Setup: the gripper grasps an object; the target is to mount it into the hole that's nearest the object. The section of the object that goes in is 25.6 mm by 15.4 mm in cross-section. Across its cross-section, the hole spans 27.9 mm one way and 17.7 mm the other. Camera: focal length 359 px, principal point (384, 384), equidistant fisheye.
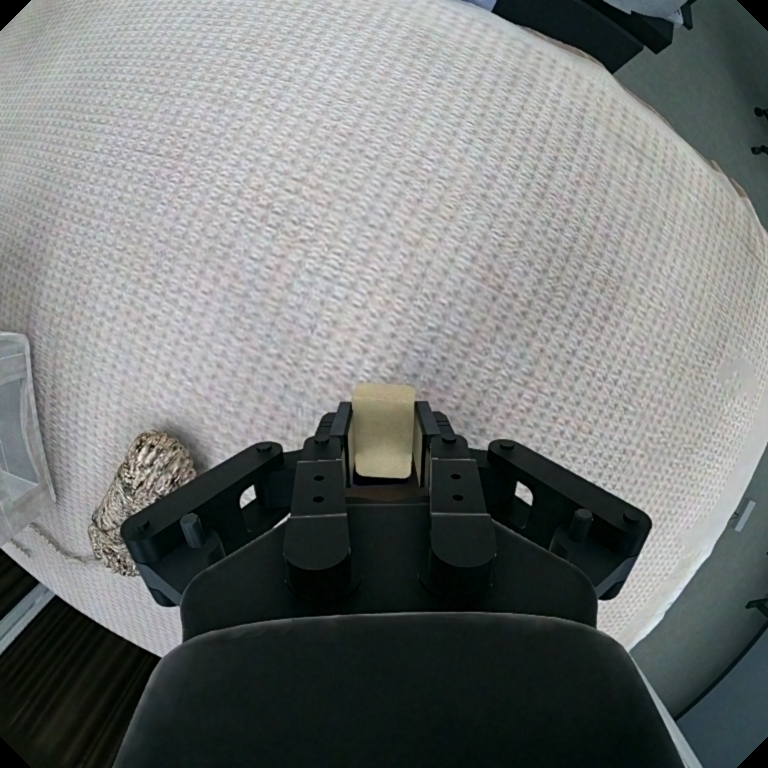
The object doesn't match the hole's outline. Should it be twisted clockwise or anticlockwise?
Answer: anticlockwise
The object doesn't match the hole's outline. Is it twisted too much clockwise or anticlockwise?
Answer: clockwise
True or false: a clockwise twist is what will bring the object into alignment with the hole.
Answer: False
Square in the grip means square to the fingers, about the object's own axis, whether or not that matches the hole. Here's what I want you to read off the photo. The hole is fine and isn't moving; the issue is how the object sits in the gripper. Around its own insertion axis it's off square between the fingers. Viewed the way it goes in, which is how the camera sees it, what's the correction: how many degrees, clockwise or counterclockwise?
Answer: 7 degrees counterclockwise
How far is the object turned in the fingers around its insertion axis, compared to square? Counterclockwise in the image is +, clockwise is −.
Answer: -7°
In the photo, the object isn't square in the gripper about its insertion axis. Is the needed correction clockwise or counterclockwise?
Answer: Counterclockwise
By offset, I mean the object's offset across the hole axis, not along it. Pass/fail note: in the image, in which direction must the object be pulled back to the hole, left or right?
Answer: Left
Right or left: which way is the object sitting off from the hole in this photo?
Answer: right
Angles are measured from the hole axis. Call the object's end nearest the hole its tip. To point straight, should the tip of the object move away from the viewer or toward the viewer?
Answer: away
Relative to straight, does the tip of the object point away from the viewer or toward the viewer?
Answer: toward
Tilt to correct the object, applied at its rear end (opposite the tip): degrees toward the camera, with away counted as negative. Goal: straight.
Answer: 2°
